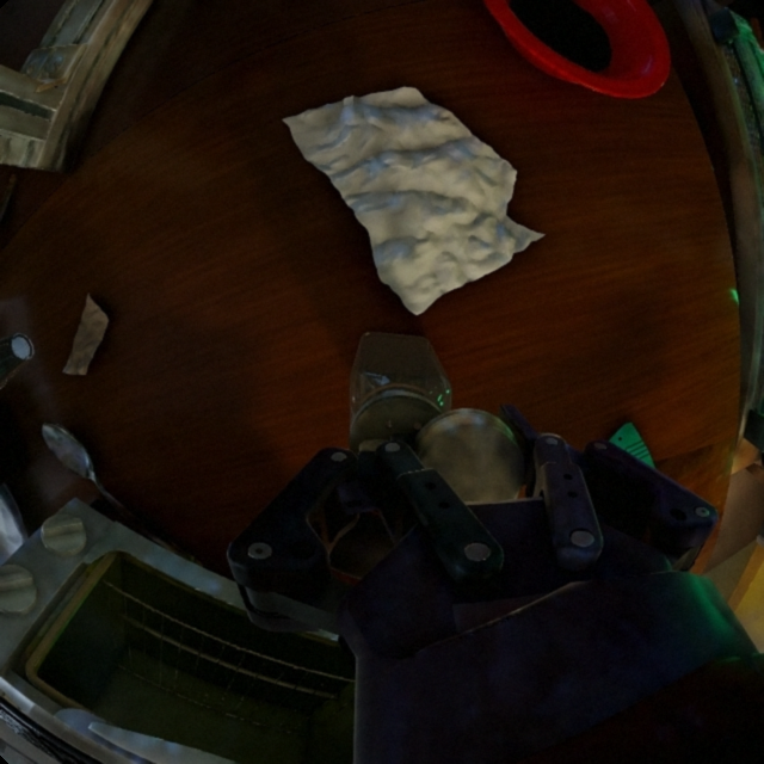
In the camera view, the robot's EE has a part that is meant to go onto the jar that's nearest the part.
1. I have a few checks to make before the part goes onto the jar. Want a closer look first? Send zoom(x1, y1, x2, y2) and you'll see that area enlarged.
zoom(310, 350, 620, 660)
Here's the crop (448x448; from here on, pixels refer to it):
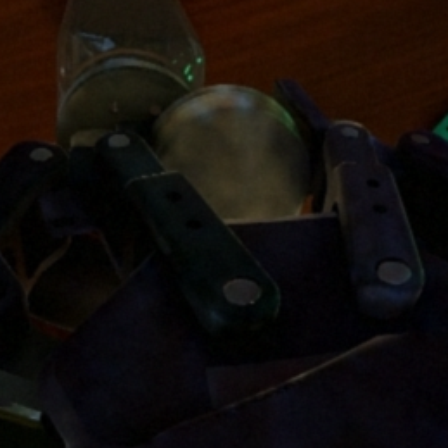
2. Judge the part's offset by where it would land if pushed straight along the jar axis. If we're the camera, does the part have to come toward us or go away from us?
toward us
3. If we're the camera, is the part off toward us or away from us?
away from us
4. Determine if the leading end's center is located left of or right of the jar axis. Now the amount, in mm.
21.8 mm right
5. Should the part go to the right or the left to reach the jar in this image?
The left
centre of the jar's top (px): (132, 142)
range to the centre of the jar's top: 14.2 cm
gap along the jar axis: 2.5 mm
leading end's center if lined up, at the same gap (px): (133, 146)
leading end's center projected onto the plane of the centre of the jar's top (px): (222, 161)
